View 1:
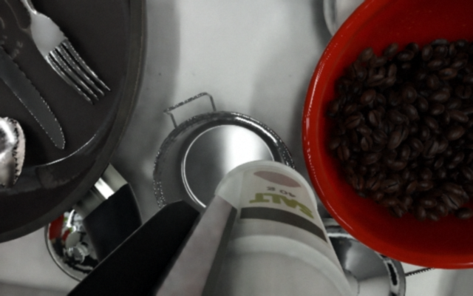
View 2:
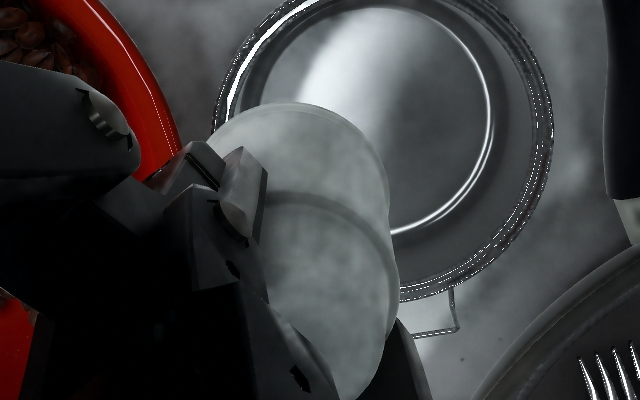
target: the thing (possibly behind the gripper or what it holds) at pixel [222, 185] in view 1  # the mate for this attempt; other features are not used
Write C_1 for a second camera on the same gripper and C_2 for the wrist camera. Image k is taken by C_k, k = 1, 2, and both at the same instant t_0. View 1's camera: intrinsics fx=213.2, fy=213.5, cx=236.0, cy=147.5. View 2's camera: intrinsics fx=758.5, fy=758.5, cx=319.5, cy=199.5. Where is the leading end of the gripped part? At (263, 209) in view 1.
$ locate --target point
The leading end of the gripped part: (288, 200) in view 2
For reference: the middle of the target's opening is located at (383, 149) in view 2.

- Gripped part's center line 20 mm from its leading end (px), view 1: (263, 234)
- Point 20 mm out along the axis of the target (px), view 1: (217, 197)
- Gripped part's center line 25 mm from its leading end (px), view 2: (288, 240)
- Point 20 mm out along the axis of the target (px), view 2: (390, 167)
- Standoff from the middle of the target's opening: 47 mm
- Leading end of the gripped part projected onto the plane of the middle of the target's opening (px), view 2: (291, 150)
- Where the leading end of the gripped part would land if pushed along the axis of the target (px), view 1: (260, 177)
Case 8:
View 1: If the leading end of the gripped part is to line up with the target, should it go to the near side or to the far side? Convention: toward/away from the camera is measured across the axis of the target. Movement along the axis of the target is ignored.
Far side
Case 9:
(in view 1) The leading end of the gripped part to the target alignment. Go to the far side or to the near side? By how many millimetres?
11 mm to the far side
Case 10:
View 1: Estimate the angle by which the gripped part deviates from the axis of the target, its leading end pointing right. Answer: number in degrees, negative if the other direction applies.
+1
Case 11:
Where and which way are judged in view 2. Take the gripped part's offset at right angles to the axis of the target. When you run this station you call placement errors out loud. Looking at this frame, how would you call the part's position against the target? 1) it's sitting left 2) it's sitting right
1
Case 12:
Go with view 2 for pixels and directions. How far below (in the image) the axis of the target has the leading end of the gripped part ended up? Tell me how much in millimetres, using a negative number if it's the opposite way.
0
